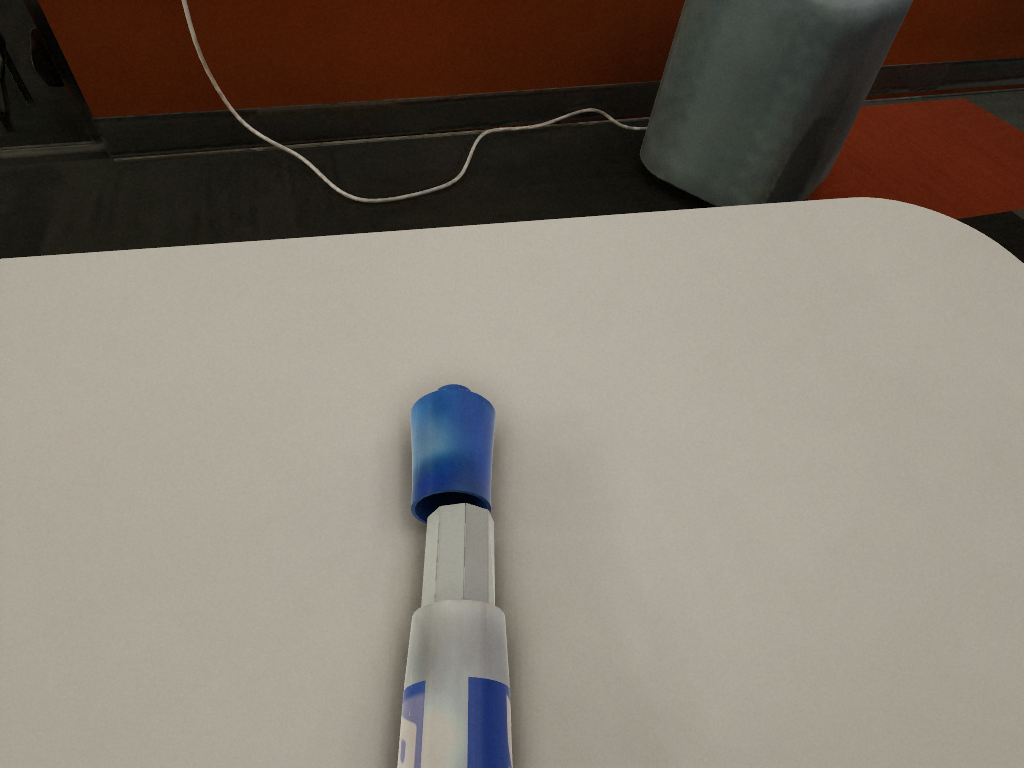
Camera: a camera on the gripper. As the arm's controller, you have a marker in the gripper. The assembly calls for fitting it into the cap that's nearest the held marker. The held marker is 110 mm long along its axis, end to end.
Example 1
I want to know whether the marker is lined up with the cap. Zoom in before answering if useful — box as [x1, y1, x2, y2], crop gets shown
[280, 418, 630, 768]
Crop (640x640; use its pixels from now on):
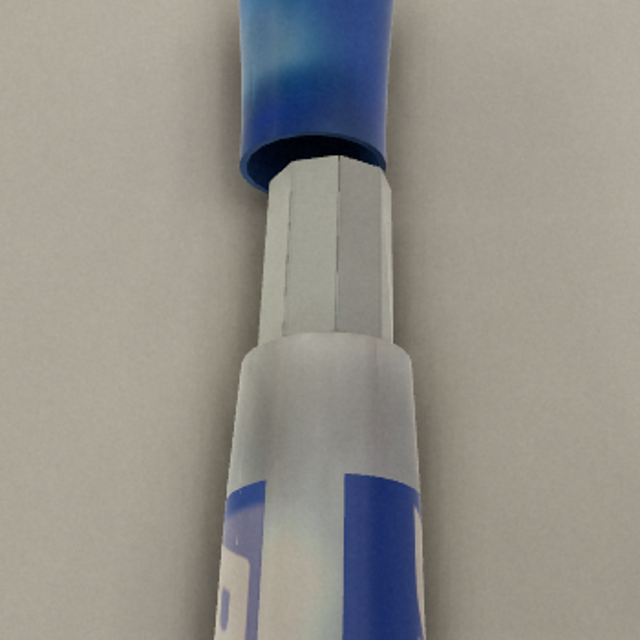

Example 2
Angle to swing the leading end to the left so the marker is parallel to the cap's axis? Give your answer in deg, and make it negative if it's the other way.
1

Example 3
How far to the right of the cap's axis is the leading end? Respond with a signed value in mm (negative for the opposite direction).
2

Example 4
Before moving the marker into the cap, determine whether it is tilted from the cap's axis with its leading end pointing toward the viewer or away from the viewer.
away

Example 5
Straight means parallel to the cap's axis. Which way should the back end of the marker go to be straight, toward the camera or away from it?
Away from the camera, by 2°.
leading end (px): (330, 186)
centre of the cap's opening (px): (313, 168)
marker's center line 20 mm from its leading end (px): (326, 377)
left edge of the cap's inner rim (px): (246, 168)
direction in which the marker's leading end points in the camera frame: [-0.04, -0.74, 0.67]
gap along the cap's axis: 2 mm
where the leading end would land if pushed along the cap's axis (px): (331, 166)
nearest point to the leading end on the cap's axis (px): (312, 188)
